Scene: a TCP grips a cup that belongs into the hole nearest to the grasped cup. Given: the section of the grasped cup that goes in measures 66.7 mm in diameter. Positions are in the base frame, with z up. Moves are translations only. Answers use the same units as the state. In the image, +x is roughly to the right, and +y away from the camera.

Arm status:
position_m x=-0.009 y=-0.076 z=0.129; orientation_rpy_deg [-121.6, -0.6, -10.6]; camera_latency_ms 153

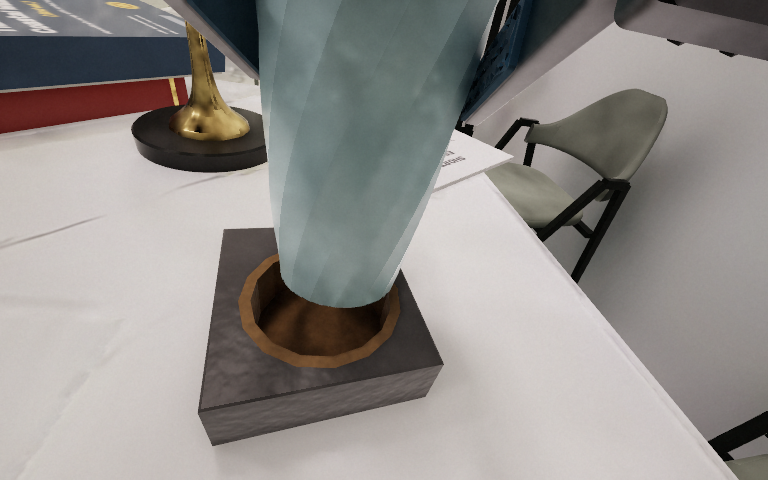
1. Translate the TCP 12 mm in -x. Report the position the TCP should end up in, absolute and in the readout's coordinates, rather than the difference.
x=-0.021 y=-0.076 z=0.129

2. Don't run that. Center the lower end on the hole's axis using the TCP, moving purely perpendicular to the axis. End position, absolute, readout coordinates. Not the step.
x=-0.016 y=-0.086 z=0.129
